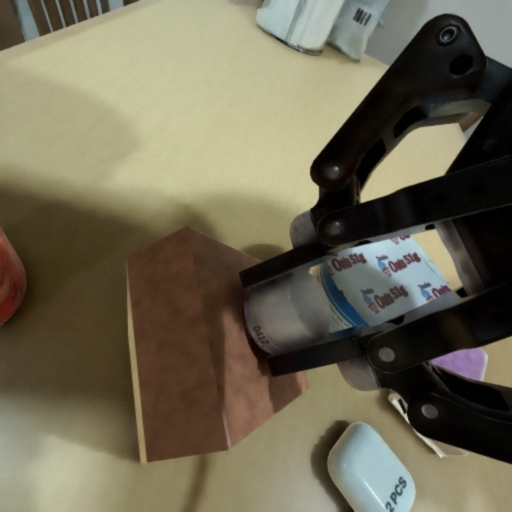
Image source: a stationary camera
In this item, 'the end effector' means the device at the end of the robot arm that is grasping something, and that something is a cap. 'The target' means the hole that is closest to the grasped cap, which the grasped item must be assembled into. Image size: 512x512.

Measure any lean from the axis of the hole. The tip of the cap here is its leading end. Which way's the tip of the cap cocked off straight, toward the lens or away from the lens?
Away

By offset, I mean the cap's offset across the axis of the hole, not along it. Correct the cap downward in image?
Yes

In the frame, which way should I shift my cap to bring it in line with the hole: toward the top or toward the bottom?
bottom
